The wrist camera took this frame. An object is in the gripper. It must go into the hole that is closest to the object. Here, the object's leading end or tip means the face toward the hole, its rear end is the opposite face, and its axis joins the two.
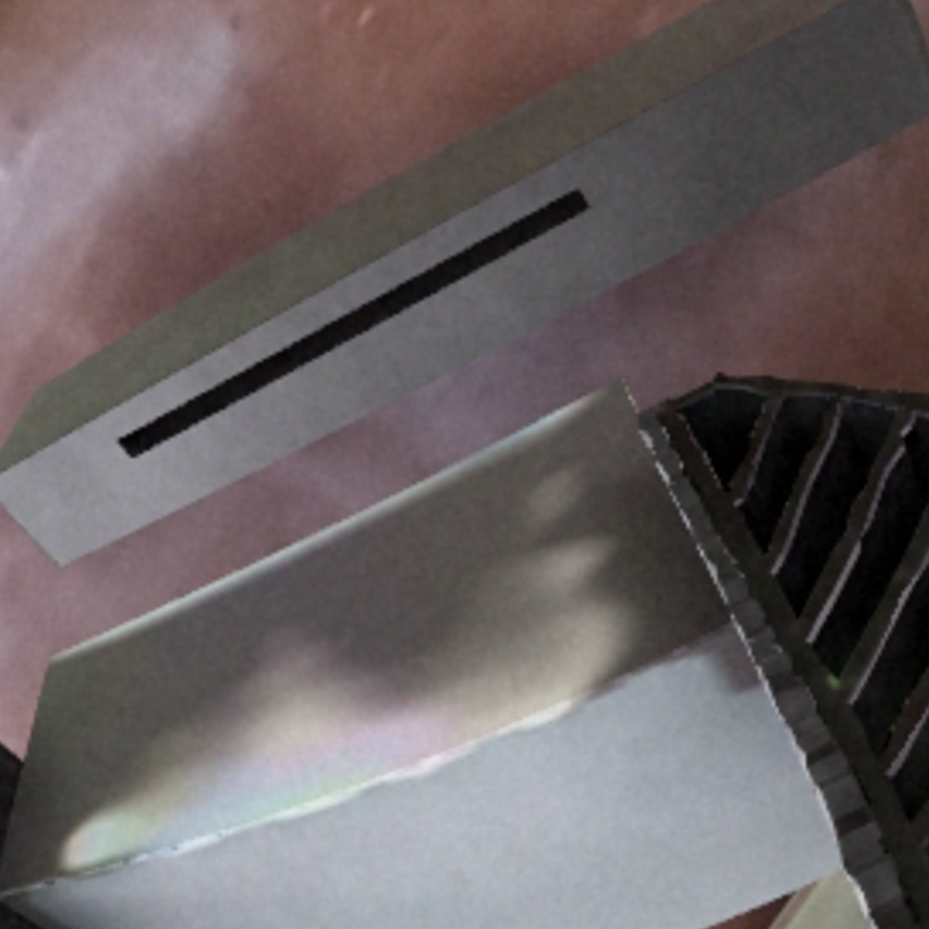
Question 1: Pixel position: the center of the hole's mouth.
[335, 335]
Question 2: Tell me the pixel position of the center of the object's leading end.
[307, 546]
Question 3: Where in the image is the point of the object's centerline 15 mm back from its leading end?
[302, 684]
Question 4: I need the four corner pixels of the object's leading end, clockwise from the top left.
[50, 655], [619, 375], [629, 394], [64, 668]
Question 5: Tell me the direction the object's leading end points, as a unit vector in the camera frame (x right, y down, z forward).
[-0.02, -0.46, 0.89]
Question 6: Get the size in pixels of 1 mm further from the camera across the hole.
8.6
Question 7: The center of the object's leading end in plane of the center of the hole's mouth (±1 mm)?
No
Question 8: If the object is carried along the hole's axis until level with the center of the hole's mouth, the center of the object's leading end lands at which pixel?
[329, 378]
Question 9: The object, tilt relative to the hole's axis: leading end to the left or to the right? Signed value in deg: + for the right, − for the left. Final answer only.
-3
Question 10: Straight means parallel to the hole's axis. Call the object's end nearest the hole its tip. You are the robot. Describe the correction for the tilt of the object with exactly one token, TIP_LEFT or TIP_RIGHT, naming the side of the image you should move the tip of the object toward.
TIP_RIGHT
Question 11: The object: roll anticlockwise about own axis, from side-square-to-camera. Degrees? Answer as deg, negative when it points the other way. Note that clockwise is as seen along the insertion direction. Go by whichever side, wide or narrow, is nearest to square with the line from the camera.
+36
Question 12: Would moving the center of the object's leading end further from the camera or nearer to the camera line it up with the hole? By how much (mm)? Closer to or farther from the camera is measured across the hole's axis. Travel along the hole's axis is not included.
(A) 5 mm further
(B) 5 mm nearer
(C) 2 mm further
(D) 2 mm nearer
B
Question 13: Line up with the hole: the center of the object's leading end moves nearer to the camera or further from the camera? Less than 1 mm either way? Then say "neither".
Nearer
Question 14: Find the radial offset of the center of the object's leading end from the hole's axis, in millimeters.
5 mm
